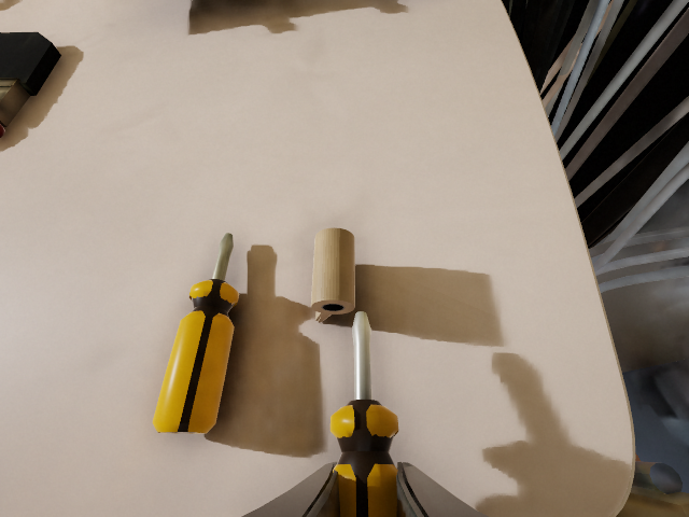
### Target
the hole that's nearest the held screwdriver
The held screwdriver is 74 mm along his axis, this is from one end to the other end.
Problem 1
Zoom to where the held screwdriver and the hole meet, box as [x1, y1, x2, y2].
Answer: [260, 270, 450, 460]
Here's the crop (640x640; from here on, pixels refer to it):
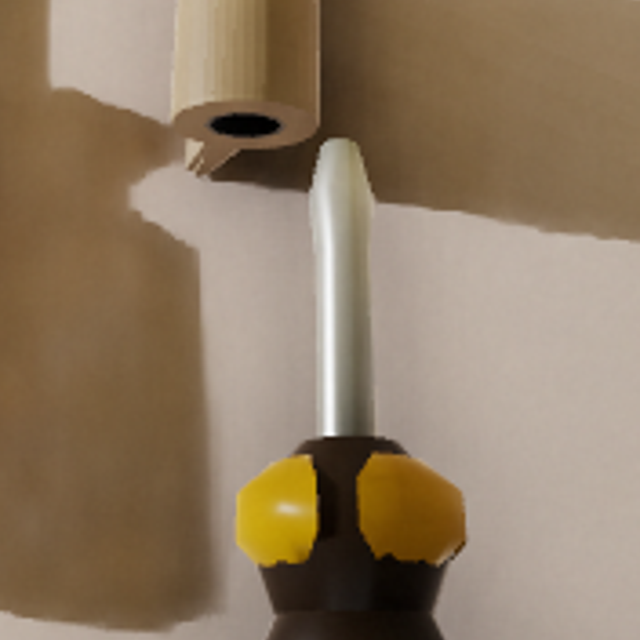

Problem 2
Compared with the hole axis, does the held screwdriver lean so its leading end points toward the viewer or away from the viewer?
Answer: away

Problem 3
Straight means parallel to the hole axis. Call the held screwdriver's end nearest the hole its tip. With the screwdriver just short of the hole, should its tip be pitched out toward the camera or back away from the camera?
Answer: Out toward the camera

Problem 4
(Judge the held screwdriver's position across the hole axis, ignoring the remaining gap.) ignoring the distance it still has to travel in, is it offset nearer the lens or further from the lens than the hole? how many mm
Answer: nearer the lens, 4.3 mm

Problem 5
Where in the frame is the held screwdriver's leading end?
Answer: (339, 146)

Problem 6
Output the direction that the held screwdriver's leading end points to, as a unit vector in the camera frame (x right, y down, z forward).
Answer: [0.00, -0.82, 0.57]

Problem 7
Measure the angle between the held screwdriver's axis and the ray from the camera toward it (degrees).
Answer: 65°

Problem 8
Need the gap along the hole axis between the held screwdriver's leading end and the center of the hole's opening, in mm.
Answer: 3.3 mm

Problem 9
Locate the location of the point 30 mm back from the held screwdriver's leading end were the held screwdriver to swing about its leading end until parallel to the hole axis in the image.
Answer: (345, 528)

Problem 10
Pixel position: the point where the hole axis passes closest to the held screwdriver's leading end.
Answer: (244, 160)

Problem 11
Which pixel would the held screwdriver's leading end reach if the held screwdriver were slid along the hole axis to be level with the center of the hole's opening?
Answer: (338, 110)
